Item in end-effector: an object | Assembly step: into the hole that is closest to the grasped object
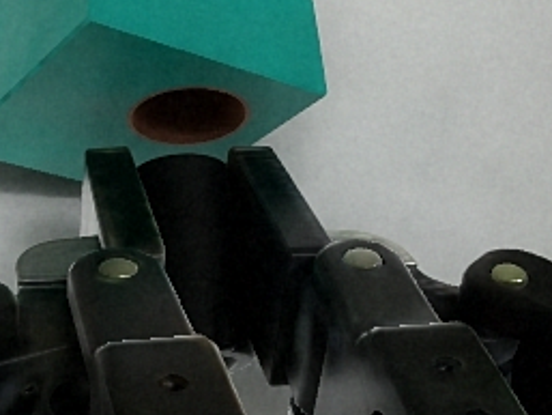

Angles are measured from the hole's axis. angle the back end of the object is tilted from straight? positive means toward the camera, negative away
-2.1°
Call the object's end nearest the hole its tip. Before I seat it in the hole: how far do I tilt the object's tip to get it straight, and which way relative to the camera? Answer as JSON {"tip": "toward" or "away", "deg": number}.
{"tip": "away", "deg": 2.1}
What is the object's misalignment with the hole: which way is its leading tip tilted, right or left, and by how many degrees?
Left, 2.2 degrees
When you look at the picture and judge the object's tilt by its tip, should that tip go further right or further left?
The tip should go further right.
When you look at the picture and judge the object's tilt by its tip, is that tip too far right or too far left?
The tip is too far left.
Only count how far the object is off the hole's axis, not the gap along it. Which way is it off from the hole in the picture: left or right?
Left
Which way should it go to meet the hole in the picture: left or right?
Right
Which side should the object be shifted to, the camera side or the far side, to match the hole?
The camera side, 4 mm.
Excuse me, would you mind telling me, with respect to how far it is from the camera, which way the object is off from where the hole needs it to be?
Too far from the camera
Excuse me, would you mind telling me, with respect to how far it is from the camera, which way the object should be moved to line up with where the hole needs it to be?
Nearer the camera
